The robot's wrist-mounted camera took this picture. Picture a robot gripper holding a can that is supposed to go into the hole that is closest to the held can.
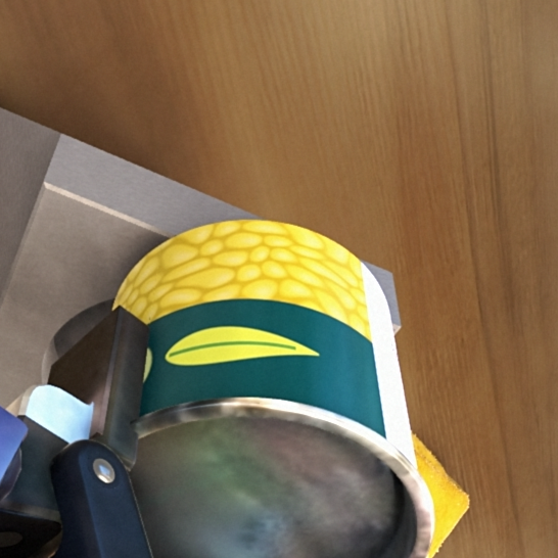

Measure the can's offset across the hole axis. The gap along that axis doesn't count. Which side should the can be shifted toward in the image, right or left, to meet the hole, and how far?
Left, 20 mm
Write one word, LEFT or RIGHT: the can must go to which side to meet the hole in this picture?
LEFT
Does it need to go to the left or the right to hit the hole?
left
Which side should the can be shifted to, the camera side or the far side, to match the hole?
The far side, 32 mm.
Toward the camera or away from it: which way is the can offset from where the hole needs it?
Toward
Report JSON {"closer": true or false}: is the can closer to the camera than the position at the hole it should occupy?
{"closer": true}
